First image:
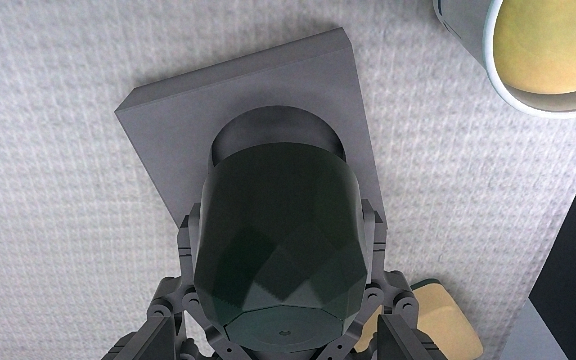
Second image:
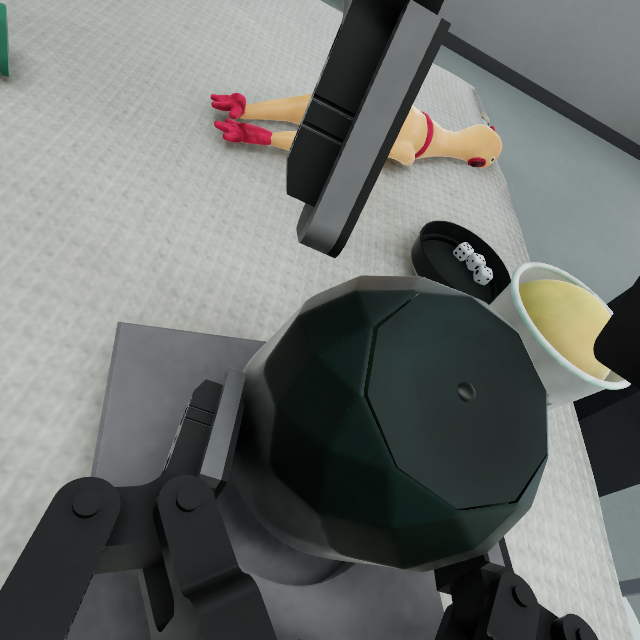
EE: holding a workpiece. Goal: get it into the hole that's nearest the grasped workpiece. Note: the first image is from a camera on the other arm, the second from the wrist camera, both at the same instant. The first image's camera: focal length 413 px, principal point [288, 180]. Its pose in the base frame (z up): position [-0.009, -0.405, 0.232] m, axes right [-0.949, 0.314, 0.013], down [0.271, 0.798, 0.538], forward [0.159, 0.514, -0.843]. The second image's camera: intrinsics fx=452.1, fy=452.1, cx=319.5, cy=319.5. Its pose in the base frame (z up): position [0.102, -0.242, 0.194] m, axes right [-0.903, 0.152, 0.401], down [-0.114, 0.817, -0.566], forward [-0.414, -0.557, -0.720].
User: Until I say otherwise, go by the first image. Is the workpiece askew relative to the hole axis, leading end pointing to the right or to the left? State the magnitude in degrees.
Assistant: Left, 1°

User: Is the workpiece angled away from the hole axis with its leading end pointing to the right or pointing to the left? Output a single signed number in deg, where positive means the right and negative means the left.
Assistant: -1

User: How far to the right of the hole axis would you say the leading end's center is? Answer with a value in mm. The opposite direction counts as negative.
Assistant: 2.1

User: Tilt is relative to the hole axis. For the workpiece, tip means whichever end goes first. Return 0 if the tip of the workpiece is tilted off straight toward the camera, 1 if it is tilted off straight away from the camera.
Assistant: 0

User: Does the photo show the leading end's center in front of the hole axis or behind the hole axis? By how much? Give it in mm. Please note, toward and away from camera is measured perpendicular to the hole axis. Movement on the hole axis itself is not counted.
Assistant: In front, 3.2 mm

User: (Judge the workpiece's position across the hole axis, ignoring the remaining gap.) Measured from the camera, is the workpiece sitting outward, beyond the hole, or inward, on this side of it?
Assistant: Inward
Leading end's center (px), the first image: [281, 198]
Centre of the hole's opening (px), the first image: [277, 170]
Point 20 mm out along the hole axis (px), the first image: [277, 190]
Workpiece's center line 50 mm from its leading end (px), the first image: [283, 293]
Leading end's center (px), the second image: [338, 430]
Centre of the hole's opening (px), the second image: [296, 468]
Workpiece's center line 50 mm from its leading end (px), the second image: [421, 404]
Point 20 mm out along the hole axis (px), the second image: [317, 449]
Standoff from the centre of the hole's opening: 31.7 mm
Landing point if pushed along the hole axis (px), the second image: [303, 462]
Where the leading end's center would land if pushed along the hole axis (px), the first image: [281, 165]

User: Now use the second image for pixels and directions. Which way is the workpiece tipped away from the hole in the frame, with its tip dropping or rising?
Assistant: rising

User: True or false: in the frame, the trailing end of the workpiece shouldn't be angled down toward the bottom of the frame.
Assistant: True
